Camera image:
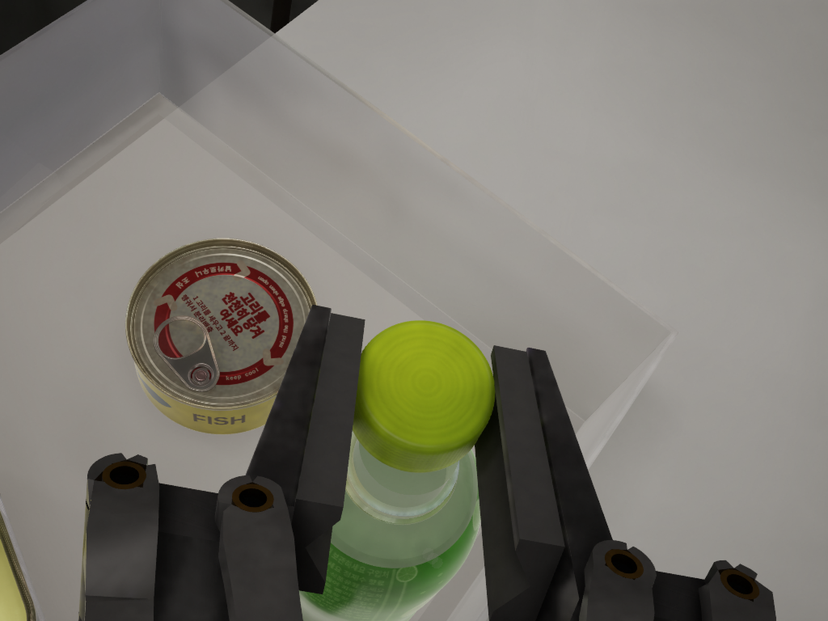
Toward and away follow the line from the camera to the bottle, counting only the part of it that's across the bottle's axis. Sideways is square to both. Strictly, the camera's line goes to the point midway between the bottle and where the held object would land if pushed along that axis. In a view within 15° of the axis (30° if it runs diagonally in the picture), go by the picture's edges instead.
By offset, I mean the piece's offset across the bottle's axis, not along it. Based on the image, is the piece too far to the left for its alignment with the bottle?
Yes
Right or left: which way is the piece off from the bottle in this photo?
It's off to the left.
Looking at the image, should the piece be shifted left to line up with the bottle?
No
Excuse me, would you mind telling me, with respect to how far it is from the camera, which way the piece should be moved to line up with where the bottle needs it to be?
Farther from the camera
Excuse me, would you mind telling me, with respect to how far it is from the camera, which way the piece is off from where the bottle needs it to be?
Too near the camera
